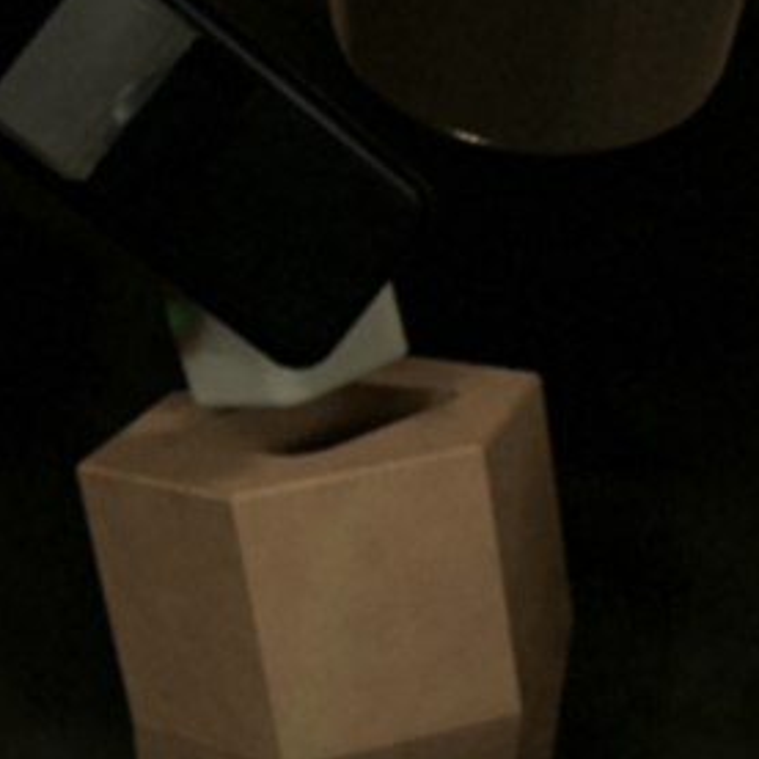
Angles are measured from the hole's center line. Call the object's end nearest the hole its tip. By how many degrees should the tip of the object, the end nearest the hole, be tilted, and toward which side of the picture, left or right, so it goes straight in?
4.8° to the left
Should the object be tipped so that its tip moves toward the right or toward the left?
Its tip should move toward the left.
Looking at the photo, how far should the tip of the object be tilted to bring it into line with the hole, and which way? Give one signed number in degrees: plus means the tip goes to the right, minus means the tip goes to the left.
-4.8°
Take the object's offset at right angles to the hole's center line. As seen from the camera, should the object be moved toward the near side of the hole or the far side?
near
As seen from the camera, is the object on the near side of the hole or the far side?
far
